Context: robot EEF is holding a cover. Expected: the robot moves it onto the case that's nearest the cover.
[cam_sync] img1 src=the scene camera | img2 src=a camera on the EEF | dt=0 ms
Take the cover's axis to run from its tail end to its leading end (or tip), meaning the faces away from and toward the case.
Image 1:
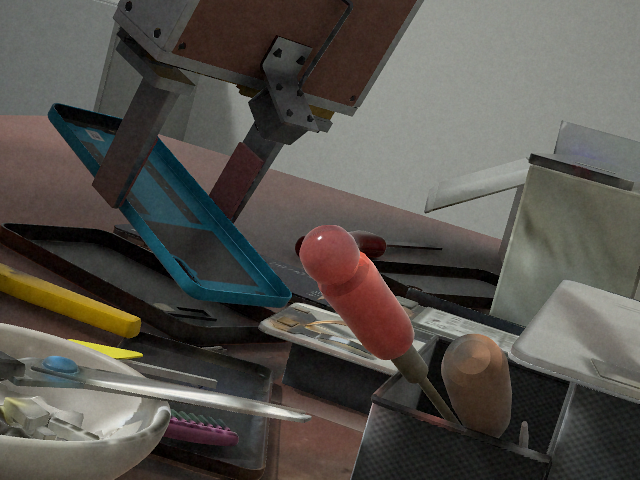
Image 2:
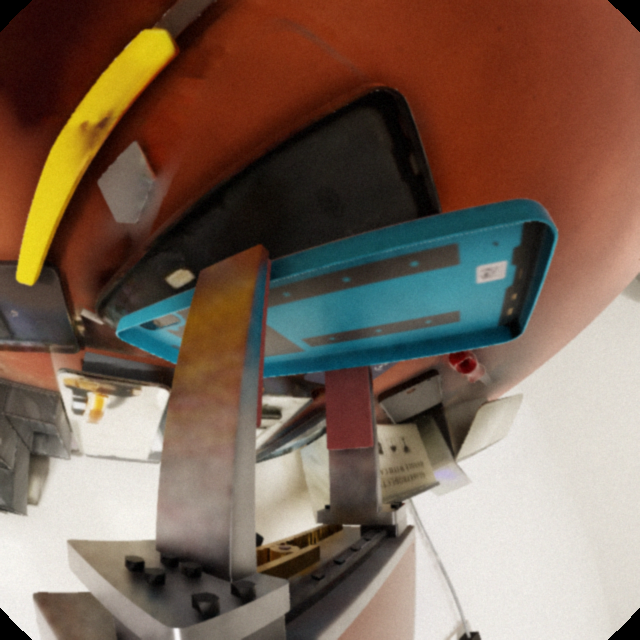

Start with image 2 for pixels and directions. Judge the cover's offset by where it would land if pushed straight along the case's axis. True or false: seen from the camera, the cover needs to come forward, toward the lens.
True
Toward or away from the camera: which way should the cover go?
Toward the camera
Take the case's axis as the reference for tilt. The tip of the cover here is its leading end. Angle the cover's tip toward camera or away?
away
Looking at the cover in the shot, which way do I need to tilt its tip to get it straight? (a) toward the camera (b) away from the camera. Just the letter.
b
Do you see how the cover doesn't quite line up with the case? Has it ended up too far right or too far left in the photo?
It's ended up too far right.
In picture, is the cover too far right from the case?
Yes
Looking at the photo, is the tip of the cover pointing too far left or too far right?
It's pointing too far right.
